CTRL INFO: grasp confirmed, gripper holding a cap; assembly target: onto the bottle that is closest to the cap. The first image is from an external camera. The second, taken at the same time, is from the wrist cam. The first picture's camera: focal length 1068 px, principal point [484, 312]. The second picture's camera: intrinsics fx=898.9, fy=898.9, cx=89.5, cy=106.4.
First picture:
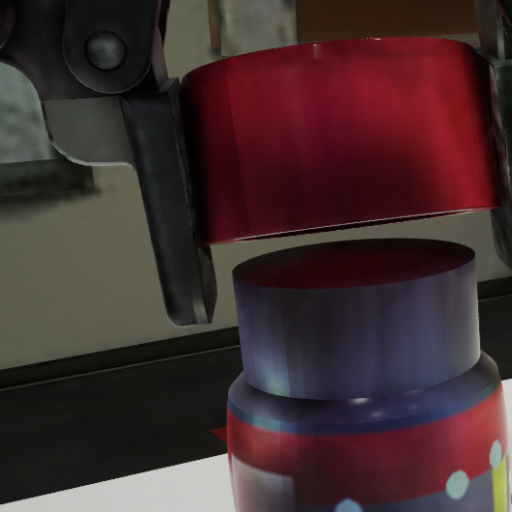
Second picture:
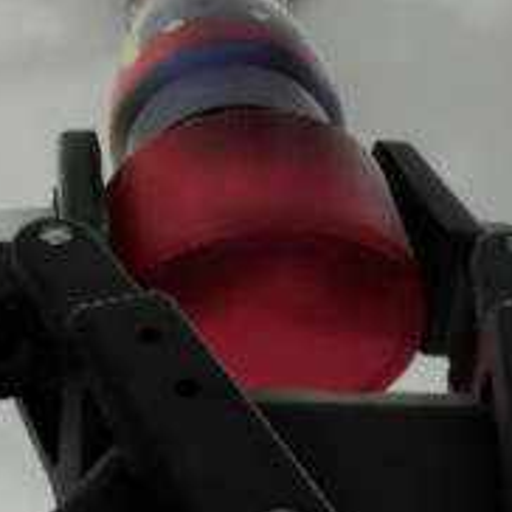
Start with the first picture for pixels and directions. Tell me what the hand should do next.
Swing the cap's tail end 3° right and 10° to the near side, pivoting on its leading end. Then push it straight on.
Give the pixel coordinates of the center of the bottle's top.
[355, 260]
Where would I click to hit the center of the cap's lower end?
[353, 226]
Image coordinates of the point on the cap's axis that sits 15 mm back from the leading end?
[341, 138]
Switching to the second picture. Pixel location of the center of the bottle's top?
[236, 206]
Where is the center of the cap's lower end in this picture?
[239, 222]
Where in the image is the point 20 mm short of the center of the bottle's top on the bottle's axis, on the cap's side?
[248, 270]
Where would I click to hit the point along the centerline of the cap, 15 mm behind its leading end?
[249, 286]
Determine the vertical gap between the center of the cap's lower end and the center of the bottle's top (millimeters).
6.1
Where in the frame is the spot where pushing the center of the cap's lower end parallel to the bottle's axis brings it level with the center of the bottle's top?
[235, 204]
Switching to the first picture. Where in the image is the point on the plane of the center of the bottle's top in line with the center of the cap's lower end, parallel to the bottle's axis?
[356, 261]
